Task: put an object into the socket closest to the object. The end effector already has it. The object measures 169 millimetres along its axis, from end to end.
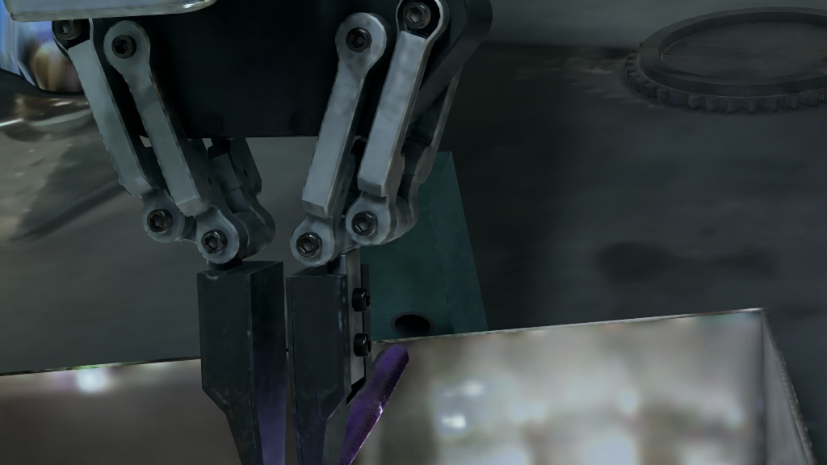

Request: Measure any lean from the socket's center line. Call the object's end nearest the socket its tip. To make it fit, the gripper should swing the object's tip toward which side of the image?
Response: Left
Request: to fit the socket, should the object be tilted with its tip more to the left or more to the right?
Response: left
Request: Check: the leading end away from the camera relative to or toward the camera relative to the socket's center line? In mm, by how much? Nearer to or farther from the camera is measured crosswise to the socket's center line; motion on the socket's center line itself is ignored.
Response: toward, 3.3 mm
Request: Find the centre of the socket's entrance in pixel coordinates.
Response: (412, 325)
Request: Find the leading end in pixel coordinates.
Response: (399, 347)
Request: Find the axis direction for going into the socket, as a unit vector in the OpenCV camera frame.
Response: [0.18, -0.43, 0.88]
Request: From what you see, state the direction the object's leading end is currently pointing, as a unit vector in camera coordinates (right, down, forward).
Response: [0.27, -0.40, 0.87]
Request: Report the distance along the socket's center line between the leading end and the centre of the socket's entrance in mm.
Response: 18.9 mm
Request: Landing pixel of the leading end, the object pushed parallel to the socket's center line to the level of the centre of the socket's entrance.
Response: (412, 314)
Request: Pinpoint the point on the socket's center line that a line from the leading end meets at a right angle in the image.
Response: (399, 359)
